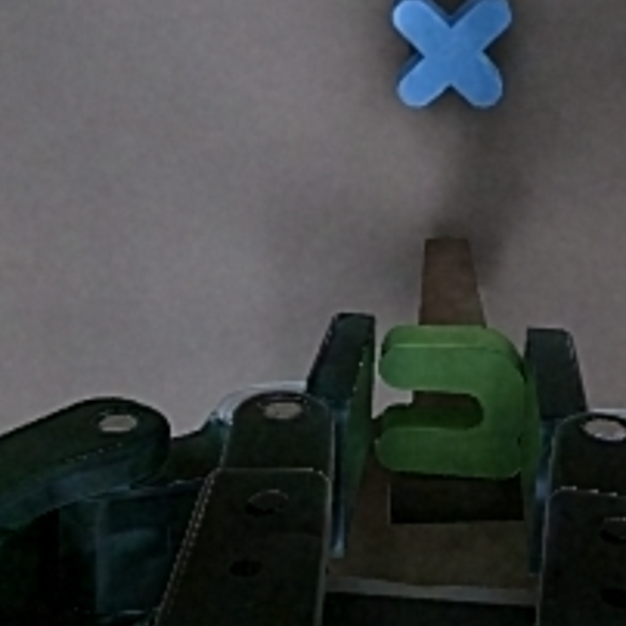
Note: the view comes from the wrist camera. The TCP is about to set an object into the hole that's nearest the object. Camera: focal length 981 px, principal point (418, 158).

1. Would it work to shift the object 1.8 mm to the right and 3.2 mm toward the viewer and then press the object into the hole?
Not yet. Tilt the object's tail end 14° toward the viewer, pivoting on its leading end. Twist it 3° anticlockwise, as seen from its tail end. Then make that move, and guide it straight in.
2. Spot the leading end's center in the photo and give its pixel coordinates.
(452, 464)
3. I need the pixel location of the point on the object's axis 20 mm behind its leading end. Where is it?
(453, 353)
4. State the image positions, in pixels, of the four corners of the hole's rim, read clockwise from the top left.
(388, 482), (536, 477), (543, 519), (387, 524)
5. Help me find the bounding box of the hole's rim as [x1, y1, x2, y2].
[387, 477, 543, 524]
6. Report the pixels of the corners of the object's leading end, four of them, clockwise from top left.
(390, 450), (514, 452), (517, 480), (387, 477)
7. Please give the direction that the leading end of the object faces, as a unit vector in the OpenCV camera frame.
[0.00, 0.97, 0.23]
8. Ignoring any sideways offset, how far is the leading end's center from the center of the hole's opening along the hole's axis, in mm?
4.8 mm
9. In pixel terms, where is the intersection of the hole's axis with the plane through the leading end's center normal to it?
(463, 479)
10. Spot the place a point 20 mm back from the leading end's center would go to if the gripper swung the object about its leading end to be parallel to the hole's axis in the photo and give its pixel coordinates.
(450, 370)
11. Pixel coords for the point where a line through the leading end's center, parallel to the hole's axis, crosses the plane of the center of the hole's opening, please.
(452, 486)
